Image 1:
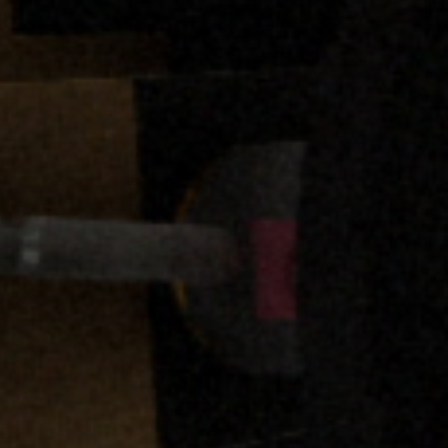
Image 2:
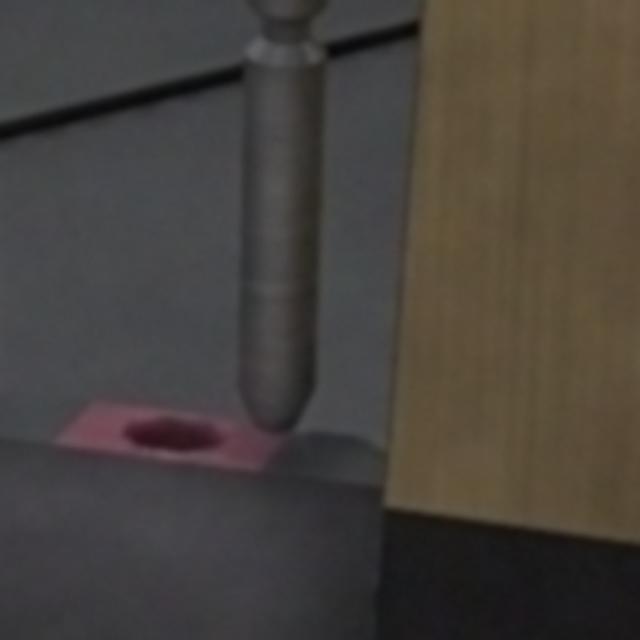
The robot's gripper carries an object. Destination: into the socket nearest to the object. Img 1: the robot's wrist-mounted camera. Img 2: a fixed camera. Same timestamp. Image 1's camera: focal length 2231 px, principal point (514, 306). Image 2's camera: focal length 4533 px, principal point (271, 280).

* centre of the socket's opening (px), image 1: (307, 270)
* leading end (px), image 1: (237, 255)
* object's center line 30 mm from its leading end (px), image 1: (24, 246)
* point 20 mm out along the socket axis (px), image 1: (172, 291)
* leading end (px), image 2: (275, 427)
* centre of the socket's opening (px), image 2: (174, 435)
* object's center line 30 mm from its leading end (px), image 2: (285, 58)
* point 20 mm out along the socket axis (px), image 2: (190, 185)
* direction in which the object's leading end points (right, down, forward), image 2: [-0.03, 0.91, 0.41]
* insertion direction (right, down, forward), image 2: [-0.07, 0.95, 0.29]
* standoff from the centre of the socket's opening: 2.4 mm
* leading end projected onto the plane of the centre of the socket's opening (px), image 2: (273, 457)
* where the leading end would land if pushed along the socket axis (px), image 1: (252, 253)
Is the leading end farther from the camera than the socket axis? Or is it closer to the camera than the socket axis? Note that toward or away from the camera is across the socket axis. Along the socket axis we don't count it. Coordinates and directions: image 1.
farther
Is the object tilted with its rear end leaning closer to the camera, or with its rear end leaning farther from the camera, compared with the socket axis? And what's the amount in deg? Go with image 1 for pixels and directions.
closer, 1°
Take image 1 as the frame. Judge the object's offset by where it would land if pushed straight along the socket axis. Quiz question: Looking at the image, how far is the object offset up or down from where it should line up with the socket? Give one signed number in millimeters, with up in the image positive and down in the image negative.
+2.7 mm
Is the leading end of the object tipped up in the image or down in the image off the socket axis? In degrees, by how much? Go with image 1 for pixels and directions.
down, 7°
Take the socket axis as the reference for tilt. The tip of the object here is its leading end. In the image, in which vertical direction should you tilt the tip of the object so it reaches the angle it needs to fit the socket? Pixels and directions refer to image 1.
Up
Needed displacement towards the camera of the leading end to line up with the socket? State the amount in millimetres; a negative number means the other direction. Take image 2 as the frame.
-3.6
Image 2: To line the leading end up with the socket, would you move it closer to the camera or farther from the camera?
farther
